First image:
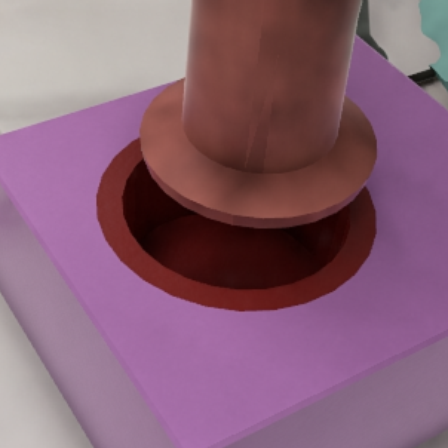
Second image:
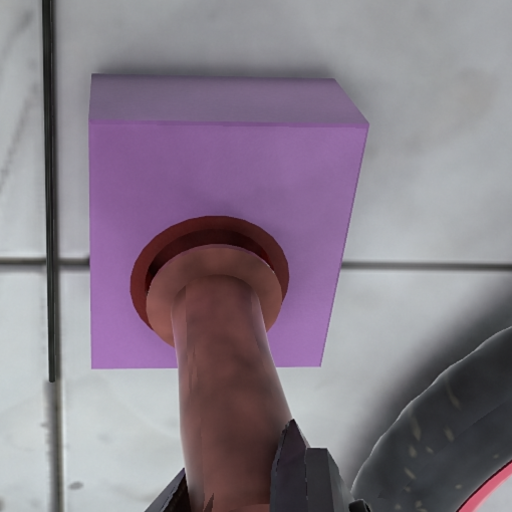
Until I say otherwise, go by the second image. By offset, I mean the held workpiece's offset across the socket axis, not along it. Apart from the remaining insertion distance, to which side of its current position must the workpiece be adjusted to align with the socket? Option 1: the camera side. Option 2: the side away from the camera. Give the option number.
2

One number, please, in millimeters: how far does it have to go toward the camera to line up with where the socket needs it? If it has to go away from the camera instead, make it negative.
-3.3 mm

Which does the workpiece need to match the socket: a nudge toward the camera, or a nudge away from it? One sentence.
It needs a nudge away from the camera.
